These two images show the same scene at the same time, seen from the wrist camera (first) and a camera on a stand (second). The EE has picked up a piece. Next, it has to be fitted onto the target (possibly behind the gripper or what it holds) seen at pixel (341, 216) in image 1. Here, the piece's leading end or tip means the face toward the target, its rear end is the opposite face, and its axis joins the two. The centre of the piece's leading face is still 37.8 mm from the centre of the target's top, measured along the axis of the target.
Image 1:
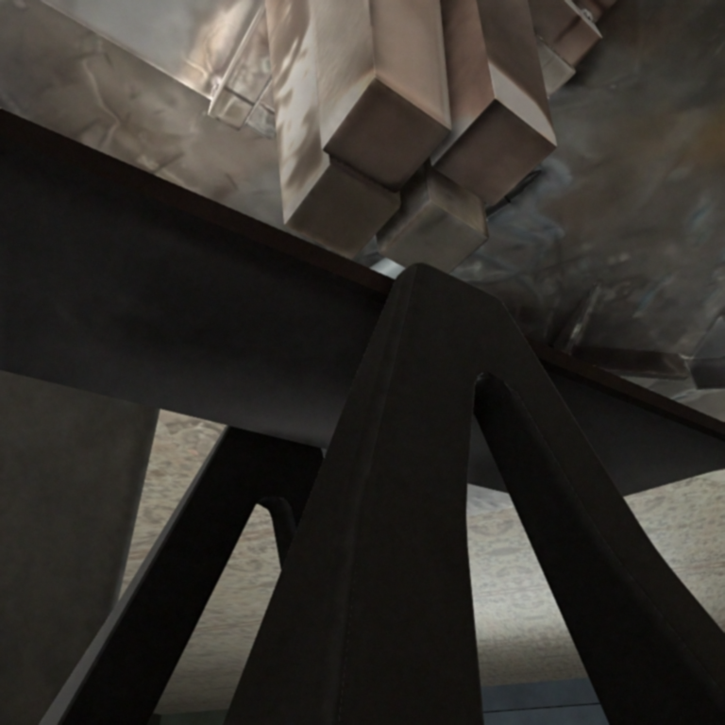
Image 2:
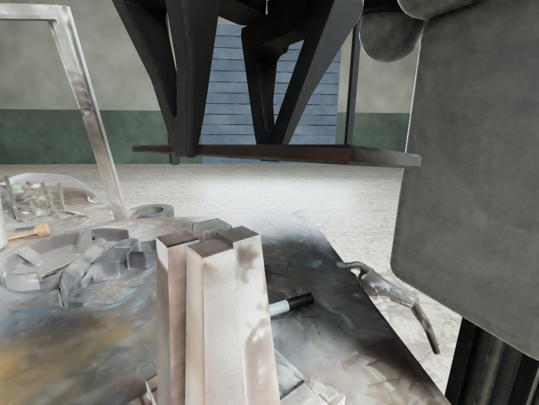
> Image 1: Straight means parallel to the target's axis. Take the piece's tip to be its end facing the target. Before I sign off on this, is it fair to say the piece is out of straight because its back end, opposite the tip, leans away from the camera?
Yes
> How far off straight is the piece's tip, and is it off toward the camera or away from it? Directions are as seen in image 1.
8°, toward the camera
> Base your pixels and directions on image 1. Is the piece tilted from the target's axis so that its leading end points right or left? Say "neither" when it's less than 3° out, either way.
neither
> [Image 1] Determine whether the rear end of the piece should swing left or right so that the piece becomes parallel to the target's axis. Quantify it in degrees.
1° right
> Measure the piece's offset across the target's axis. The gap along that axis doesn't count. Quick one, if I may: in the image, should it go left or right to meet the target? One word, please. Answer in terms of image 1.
left
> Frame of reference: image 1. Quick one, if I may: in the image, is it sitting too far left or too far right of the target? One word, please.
right
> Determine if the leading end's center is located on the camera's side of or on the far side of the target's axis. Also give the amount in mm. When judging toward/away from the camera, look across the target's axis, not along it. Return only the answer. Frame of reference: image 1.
1.7 mm to the camera's side
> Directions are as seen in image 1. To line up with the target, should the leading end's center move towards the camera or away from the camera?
Away
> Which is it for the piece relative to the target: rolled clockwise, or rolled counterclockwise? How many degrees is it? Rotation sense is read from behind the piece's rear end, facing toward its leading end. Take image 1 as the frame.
1° counterclockwise
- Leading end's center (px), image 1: (355, 370)
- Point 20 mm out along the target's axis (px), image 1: (342, 292)
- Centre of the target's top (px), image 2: (238, 232)
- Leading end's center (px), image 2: (231, 157)
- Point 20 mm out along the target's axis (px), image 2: (237, 194)
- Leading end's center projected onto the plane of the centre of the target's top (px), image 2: (233, 233)
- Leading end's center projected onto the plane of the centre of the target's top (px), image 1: (351, 209)
